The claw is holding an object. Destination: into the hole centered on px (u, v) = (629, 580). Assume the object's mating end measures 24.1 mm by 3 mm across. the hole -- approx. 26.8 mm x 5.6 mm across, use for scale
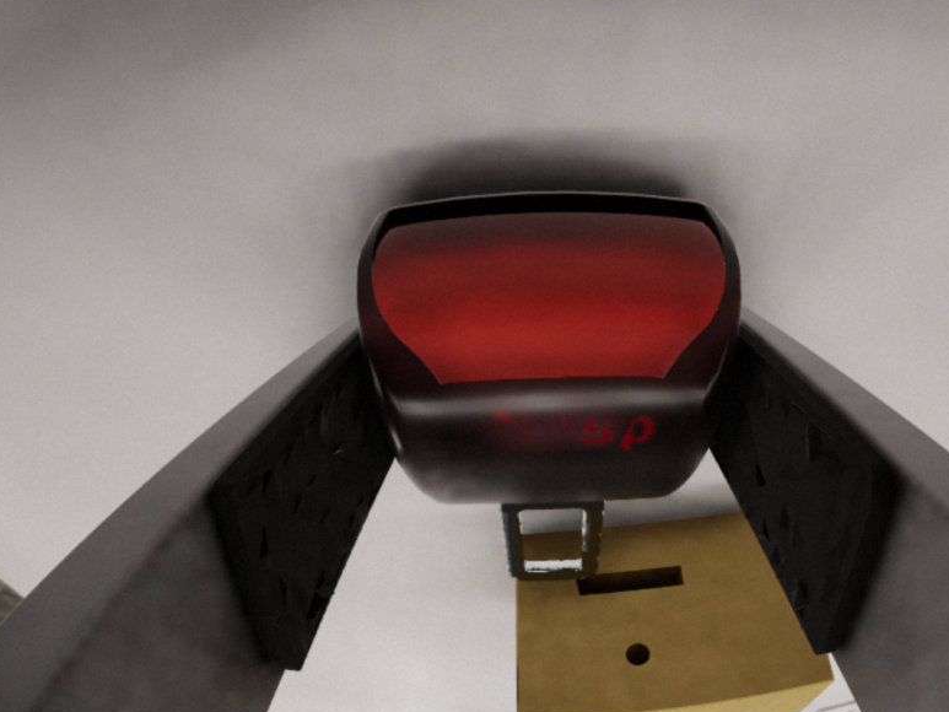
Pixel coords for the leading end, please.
(553, 576)

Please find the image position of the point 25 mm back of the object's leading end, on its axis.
(551, 514)

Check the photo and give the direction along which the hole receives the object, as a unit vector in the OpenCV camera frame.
[0.09, 0.71, 0.69]

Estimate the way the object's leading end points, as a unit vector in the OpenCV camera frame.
[-0.01, 0.75, 0.66]

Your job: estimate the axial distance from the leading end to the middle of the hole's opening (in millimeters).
10.7

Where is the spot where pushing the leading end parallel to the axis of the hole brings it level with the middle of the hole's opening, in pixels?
(557, 595)

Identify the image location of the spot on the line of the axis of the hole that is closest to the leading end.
(629, 561)

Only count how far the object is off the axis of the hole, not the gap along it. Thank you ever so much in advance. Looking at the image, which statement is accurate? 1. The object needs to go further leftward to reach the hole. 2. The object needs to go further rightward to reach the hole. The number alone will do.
2

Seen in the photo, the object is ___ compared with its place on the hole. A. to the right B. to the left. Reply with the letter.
B

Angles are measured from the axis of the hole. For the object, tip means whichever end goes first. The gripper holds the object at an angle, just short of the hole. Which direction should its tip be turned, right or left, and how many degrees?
Right, 6 degrees

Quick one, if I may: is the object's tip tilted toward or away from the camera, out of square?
Toward

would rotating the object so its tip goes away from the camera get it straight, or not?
yes

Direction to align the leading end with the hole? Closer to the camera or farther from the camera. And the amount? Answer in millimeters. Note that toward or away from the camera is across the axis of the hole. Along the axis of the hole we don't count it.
1.8 mm farther

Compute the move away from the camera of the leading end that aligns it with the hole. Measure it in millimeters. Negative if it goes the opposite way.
1.8

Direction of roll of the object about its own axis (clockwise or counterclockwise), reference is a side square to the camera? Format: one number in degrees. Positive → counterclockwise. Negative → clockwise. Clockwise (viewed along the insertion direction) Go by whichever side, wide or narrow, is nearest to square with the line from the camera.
1

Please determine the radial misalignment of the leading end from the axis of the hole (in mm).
18.2
